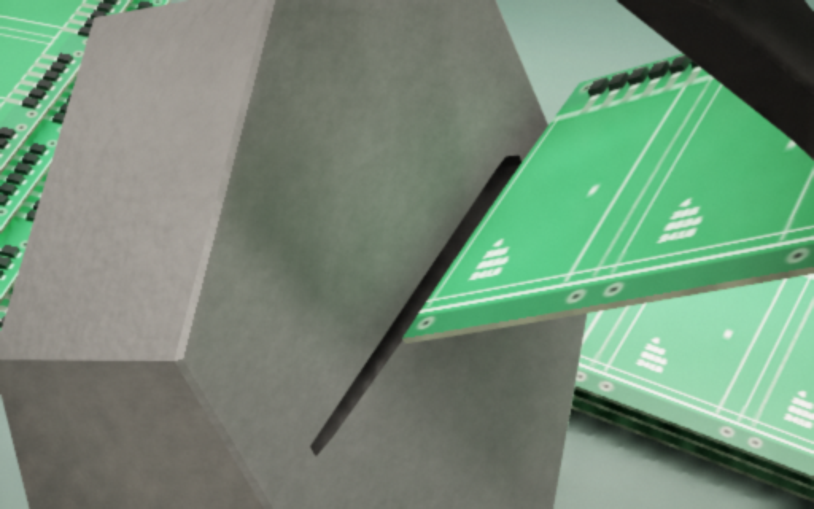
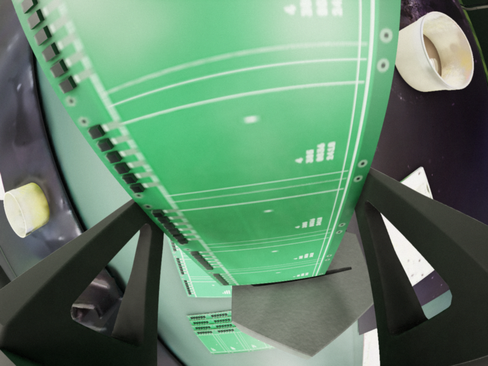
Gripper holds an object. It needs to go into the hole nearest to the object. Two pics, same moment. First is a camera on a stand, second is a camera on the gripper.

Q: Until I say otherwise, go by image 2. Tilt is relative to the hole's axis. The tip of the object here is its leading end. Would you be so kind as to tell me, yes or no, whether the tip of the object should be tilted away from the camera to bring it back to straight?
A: No

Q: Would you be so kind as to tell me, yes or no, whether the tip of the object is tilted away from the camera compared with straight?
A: Yes

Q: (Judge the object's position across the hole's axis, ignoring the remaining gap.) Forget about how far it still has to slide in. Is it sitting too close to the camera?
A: Yes

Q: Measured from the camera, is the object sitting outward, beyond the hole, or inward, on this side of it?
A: Inward

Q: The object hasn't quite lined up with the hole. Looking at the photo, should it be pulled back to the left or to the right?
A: It should be pulled back to the right.

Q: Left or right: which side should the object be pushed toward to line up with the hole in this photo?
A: right
